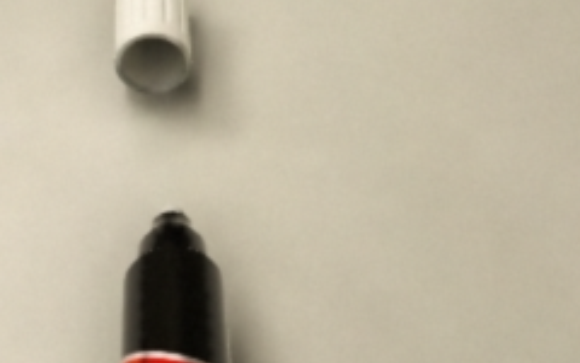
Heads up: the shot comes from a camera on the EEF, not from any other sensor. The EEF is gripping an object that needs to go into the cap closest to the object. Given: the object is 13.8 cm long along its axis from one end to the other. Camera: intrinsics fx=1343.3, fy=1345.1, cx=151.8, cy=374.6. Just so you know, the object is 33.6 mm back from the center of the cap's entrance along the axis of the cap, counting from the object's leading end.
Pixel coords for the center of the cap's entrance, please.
[153, 64]
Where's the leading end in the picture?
[171, 207]
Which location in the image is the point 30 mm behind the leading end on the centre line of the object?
[174, 323]
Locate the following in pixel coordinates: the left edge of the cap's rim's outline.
[119, 66]
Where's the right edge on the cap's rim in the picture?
[186, 63]
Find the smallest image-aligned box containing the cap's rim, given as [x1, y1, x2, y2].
[120, 38, 185, 90]
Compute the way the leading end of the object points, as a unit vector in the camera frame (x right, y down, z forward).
[-0.01, -0.65, 0.76]
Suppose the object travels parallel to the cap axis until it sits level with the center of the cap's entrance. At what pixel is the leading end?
[166, 73]
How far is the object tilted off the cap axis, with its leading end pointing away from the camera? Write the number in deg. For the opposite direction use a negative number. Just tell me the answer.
11
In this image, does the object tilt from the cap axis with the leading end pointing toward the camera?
No
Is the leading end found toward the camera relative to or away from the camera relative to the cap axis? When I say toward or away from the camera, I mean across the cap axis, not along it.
Away
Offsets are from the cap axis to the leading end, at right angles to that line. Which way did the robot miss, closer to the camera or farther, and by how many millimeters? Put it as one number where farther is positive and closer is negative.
+1.9 mm
